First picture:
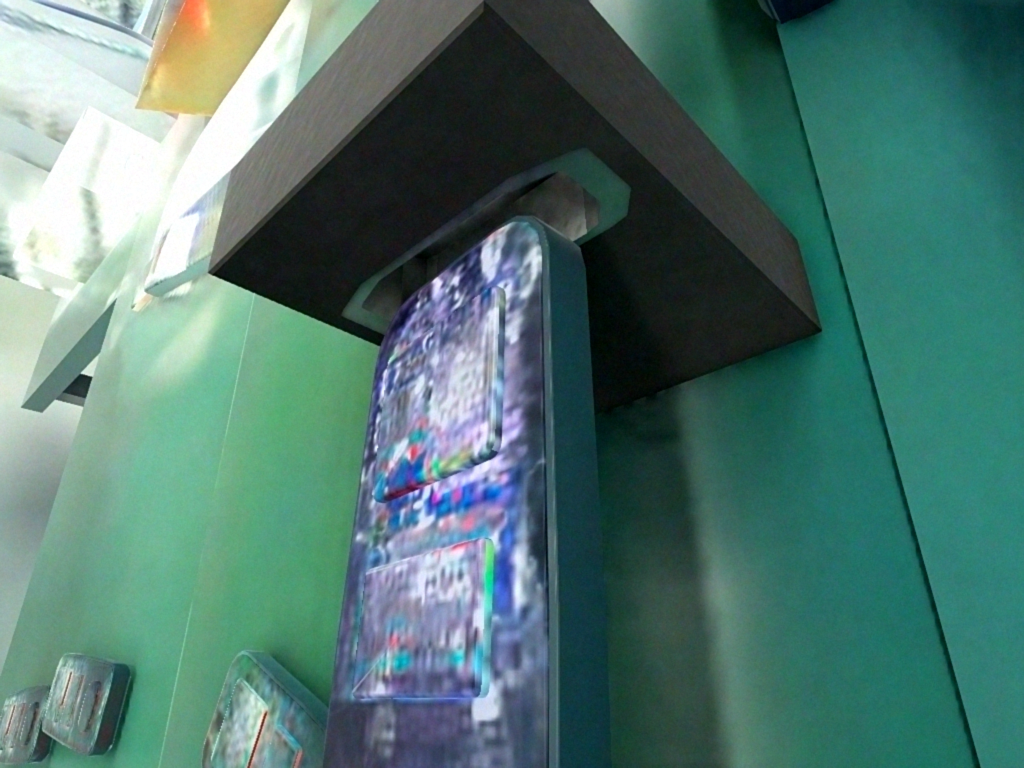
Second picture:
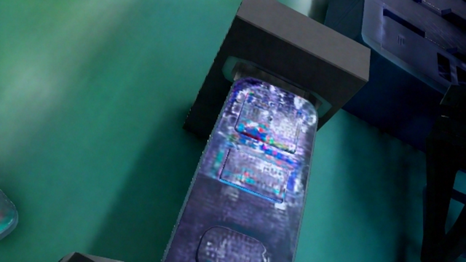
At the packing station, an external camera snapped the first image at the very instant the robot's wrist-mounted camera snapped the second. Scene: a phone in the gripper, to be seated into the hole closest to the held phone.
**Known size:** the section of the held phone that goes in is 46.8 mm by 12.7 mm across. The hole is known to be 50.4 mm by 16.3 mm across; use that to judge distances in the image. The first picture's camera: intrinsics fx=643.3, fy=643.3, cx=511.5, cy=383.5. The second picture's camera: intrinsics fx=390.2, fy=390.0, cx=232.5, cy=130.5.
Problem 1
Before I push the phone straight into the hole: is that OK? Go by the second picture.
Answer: Not yet. Tilt the phone's tail end 2 degrees away from the camera, pivoting on its leading end. Turn it 6 degrees clockwise, as seen from its tail end. Then slide it straight in.
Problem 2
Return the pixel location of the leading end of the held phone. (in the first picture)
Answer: (471, 271)
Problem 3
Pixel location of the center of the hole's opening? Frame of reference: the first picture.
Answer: (470, 262)
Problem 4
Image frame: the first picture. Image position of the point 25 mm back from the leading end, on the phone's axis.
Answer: (464, 403)
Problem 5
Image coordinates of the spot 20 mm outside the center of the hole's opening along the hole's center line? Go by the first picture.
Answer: (469, 363)
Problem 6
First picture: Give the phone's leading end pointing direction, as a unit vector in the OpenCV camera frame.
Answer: [0.02, -0.89, 0.46]
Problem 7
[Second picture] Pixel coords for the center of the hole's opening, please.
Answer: (276, 88)
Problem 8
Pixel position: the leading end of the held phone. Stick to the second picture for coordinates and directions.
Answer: (276, 92)
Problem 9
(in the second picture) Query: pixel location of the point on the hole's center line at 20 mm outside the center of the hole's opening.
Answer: (268, 116)
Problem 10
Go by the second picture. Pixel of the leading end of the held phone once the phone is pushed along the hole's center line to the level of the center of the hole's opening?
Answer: (277, 89)
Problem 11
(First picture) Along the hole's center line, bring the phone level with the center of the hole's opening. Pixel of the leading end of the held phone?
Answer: (472, 259)
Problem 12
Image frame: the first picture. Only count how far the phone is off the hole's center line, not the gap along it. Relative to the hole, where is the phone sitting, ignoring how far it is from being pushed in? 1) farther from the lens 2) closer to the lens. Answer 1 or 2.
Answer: 2
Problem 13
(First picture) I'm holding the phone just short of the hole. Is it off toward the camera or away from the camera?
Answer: It's off toward the camera.
